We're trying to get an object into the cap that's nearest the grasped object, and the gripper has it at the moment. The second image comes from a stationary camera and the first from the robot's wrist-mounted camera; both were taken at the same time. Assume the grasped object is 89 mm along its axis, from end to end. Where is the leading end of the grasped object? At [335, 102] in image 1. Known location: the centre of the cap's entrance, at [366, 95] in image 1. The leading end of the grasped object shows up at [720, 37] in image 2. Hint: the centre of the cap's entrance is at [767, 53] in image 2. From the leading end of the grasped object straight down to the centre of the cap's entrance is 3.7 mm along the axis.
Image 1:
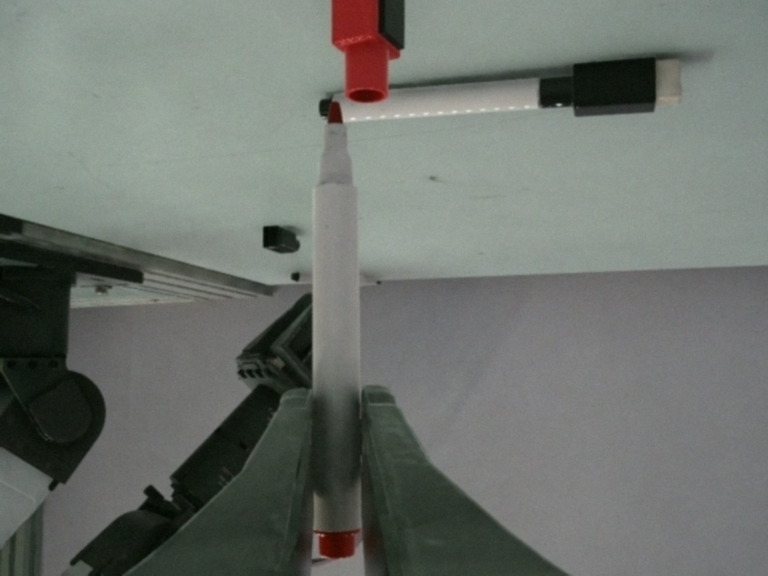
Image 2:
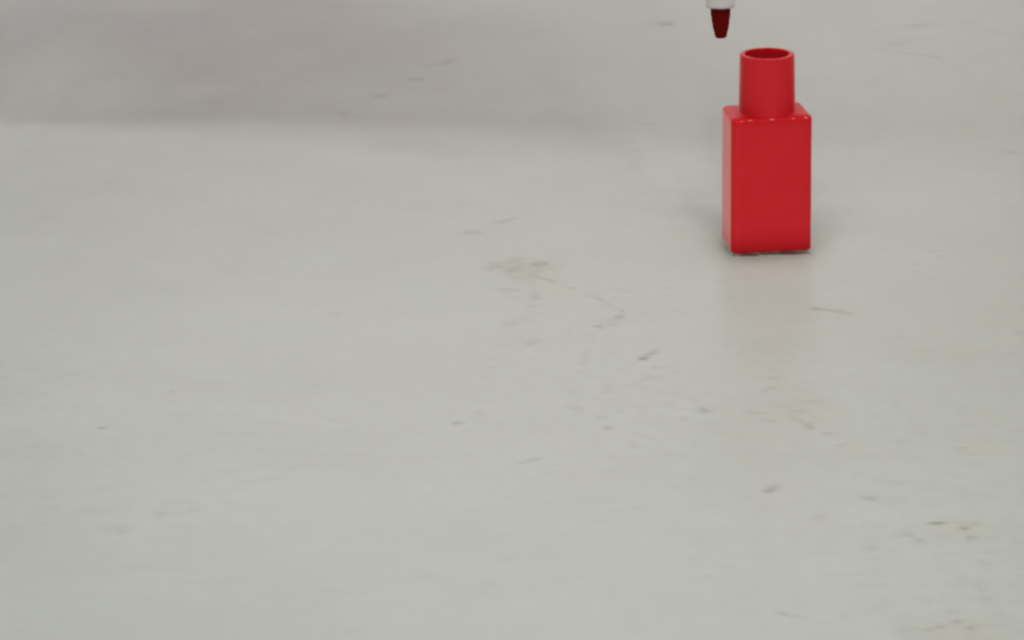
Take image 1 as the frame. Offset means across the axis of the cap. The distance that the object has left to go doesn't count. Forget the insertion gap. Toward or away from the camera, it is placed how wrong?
Too much toward the camera
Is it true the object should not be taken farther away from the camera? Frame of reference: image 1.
No
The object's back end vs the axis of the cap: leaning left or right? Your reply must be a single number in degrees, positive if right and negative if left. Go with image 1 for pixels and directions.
1
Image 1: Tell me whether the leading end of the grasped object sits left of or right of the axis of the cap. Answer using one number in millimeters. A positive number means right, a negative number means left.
-7
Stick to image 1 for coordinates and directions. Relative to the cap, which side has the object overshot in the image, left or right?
Left
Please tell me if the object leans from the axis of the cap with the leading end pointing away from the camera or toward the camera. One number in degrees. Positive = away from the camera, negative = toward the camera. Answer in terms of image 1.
1
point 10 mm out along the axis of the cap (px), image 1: [366, 141]
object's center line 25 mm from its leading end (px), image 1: [335, 222]
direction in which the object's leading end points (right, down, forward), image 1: [-0.01, -0.99, 0.14]
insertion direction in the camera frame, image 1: [0.00, -0.99, 0.12]
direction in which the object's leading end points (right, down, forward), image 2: [0.03, 0.96, 0.28]
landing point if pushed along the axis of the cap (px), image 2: [720, 59]
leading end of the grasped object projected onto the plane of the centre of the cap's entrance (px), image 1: [335, 84]
